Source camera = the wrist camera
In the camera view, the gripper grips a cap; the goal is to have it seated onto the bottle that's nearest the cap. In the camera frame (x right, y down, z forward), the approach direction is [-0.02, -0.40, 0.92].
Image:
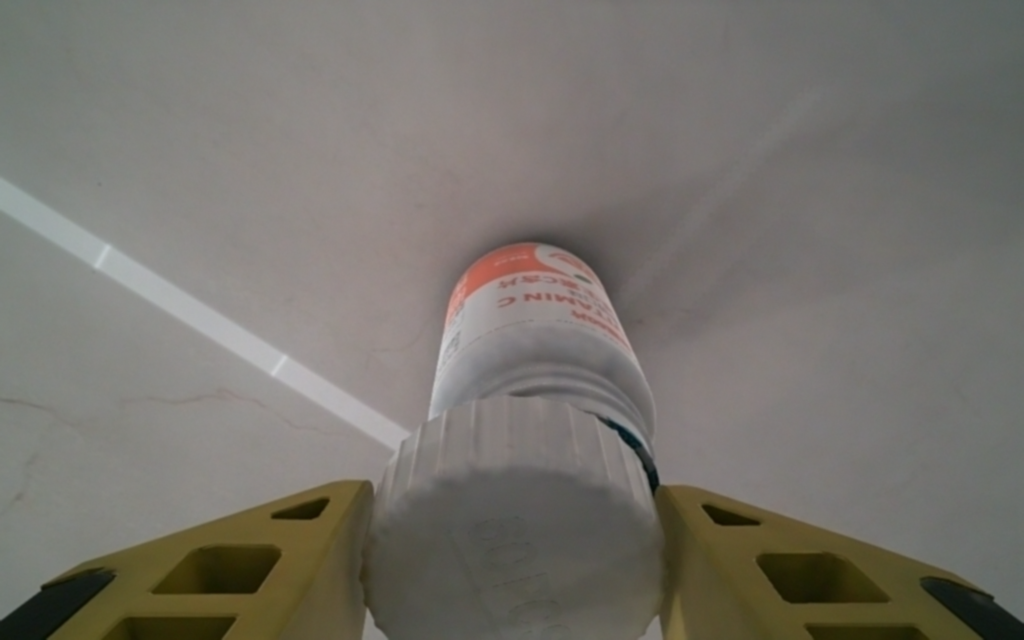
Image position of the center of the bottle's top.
(551, 504)

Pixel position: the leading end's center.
(513, 510)

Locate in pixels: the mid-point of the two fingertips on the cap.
(513, 500)

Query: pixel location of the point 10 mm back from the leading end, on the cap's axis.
(514, 559)

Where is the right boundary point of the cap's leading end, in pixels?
(649, 500)

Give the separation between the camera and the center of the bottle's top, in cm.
10.6 cm

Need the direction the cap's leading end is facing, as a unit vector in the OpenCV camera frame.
[-0.02, -0.42, 0.91]

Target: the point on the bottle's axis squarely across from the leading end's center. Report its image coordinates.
(553, 518)

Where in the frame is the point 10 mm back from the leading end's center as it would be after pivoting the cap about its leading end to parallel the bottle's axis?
(515, 558)

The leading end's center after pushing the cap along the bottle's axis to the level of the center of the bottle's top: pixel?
(512, 496)

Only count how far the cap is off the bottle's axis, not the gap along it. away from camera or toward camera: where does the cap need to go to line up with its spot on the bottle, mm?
away from camera, 2.2 mm

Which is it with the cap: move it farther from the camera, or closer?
Move it farther from the camera, 2.2 mm.

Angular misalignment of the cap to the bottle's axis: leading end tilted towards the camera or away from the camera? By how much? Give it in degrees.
1° towards

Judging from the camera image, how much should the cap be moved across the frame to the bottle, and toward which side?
6.1 mm toward the right

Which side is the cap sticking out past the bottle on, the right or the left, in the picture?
left

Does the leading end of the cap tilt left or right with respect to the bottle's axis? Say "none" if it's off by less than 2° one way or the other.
none

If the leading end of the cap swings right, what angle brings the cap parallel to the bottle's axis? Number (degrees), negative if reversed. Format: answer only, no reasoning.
-1
